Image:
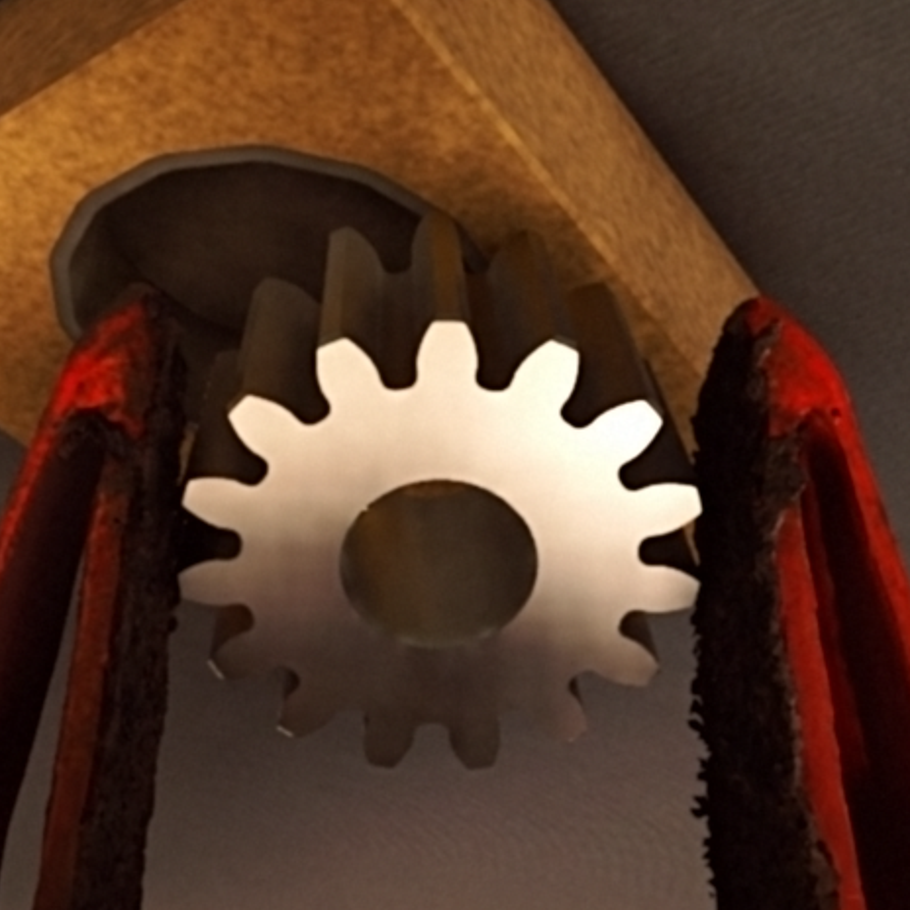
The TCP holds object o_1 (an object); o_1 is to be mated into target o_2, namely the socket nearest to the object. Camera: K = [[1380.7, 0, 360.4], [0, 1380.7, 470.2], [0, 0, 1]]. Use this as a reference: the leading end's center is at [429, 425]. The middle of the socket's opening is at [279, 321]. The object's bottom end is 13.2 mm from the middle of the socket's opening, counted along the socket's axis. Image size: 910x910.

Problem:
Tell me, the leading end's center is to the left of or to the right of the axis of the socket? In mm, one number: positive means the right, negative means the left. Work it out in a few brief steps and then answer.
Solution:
Leading end at [429, 425], socket at [279, 321]
Gap along the axis ≈ 13.2 mm
Pushed straight in, it lands at [439, 321]
Its miss has a component of 159.1 px to the right
Scale that way ≈ 9.83 px/mm
Offset = 159.1 / 9.83 = 16.2 mm
So: 16.2

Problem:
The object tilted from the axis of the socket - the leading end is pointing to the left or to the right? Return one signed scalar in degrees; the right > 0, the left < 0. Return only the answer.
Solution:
-2

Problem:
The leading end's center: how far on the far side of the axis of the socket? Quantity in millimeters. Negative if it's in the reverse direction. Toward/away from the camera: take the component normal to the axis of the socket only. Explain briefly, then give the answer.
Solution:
Leading end at [429, 425], socket at [279, 321]
Gap along the axis ≈ 13.2 mm
Pushed straight in, it lands at [439, 321]
Its miss has a component of 22.7 px nearer to the camera
Scale that way ≈ 6.44 px/mm
Offset = 22.7 / 6.44 = 3.5 mm
So: -3.5

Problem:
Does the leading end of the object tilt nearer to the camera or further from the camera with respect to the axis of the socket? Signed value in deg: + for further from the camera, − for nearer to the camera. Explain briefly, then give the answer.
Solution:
If it were straight, the object would be seen about 53° from end-on
It's seen about 26° from end-on
Its rear end leans 53 - 26 = 27° nearer to the camera, so its leading end points further from the camera
So: 27

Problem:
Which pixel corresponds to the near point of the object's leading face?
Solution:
[462, 210]

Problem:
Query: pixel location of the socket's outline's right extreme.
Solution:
[489, 350]

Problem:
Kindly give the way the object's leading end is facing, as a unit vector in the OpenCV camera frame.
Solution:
[0.02, -0.47, 0.88]

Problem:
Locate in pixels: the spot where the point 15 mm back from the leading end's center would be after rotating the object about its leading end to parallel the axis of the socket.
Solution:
[417, 560]

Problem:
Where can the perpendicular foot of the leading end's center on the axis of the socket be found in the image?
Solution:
[260, 424]
